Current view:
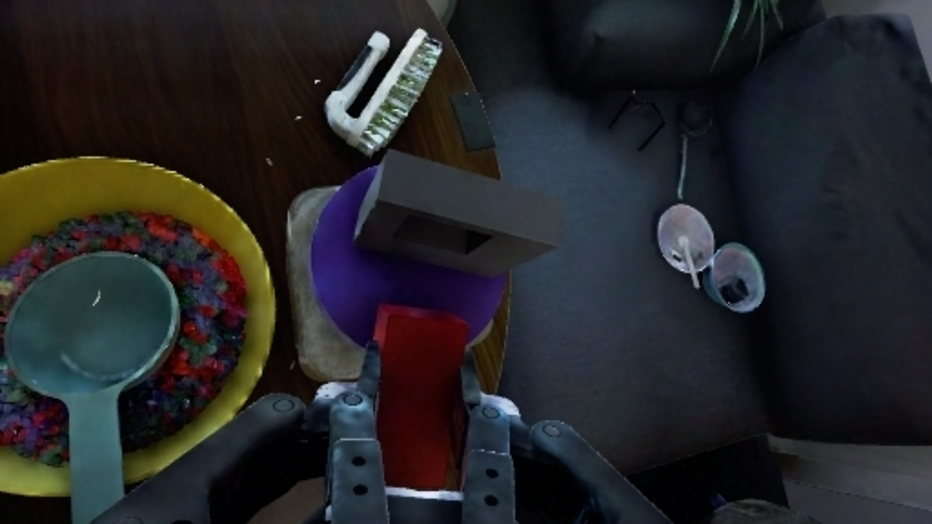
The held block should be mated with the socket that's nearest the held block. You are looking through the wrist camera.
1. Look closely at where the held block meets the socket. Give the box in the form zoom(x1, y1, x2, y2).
zoom(190, 50, 660, 520)
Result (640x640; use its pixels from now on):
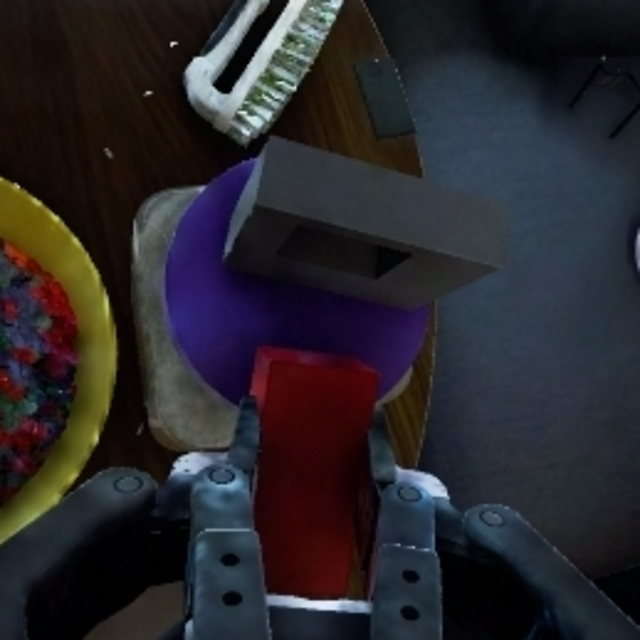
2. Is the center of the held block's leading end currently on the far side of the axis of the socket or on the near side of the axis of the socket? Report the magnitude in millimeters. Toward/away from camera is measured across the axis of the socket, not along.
Hard to tell from this view: probably between 3.0 mm to the near side and 7.0 mm to the far side. A closer look or another angle would help.
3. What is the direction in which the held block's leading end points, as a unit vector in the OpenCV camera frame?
[0.15, -0.99, -0.02]
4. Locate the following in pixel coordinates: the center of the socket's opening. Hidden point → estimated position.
(340, 254)
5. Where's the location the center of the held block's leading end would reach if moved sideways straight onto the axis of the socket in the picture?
(322, 359)
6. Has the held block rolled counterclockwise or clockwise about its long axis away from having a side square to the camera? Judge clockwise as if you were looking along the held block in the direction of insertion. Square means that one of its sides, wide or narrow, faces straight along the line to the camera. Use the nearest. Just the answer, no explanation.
clockwise
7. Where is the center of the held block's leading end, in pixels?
(315, 358)
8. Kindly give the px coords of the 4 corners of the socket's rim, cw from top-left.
(297, 224), (413, 254), (375, 279), (274, 254)
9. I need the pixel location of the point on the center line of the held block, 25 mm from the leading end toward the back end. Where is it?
(302, 448)
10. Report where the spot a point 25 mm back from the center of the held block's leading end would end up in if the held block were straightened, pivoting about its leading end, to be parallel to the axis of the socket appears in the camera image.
(299, 451)
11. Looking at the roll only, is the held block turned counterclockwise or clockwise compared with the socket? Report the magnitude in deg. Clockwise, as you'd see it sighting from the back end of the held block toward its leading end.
0 degrees
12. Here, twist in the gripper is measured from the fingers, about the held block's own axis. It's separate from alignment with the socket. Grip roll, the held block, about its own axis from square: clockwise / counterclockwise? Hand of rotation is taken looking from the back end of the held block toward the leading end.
clockwise
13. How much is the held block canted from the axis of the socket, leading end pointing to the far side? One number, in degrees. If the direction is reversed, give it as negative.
-16
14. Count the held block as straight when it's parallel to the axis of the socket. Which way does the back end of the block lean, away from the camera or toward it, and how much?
Away from the camera, 16 degrees.
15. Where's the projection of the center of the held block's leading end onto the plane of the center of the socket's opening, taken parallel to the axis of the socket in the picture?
(334, 253)
